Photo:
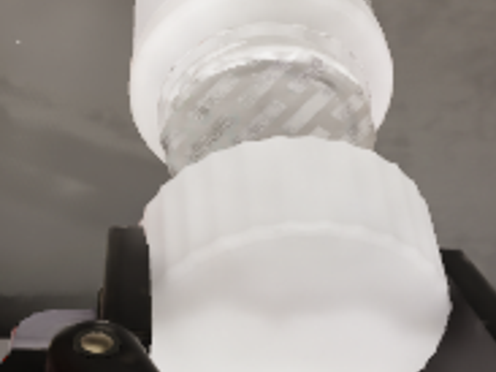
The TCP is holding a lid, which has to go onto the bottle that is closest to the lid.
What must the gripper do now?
Move the lid 5.1 mm towards the camera. Then guide it straight on.
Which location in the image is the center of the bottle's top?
x=267, y=141
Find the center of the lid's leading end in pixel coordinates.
x=281, y=245
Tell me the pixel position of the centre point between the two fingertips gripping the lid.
x=277, y=279
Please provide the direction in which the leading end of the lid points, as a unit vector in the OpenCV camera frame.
[-0.02, -0.66, 0.75]
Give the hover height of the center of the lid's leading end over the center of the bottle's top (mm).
22.0 mm
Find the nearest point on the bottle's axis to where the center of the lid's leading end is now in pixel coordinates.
x=278, y=224
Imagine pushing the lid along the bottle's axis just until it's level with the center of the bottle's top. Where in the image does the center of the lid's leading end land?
x=270, y=161
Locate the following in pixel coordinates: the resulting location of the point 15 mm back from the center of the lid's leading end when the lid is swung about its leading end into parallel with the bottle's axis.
x=290, y=312
